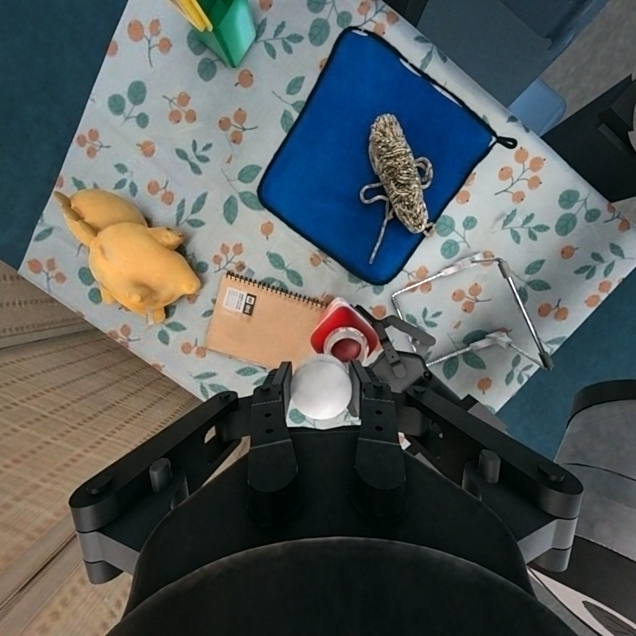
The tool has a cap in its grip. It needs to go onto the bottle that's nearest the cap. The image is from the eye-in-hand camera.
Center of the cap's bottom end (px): (320,381)
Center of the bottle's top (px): (347,355)
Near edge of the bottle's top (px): (346,335)
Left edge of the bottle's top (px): (327,355)
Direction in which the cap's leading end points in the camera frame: [0.00, -0.10, 1.00]
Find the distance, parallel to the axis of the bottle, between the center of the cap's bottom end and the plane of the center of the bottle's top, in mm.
Hard to tell at this size: roughly 19 to 38 mm. A closer look would help.
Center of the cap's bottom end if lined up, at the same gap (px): (350,368)
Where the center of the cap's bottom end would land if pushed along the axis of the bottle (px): (322,366)
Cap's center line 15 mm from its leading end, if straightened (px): (319,391)
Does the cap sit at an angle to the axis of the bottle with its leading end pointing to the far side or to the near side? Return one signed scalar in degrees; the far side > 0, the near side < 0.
4
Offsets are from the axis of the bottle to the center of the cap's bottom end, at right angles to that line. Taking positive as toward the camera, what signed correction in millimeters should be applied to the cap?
+9 mm
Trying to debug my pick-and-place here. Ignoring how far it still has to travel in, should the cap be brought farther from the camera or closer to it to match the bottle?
Closer
